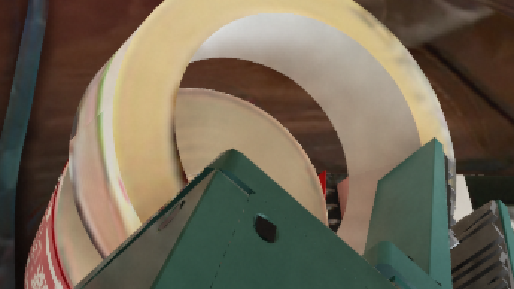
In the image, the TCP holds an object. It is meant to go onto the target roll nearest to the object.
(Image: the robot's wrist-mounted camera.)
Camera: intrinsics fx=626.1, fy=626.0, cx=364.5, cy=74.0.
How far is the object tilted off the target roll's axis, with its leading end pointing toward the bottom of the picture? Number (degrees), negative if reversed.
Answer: -3

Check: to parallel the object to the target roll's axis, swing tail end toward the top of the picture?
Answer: yes

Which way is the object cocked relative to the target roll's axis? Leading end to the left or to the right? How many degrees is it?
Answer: left, 9°

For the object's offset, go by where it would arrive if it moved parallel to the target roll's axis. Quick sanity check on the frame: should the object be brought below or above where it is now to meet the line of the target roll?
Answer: Below

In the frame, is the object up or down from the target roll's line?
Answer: It's up from the line in the frame.
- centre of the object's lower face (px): [248, 164]
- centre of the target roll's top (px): [207, 210]
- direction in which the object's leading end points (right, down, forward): [-0.61, 0.35, 0.71]
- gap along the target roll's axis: 16 mm
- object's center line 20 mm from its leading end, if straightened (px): [271, 143]
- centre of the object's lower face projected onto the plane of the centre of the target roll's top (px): [232, 179]
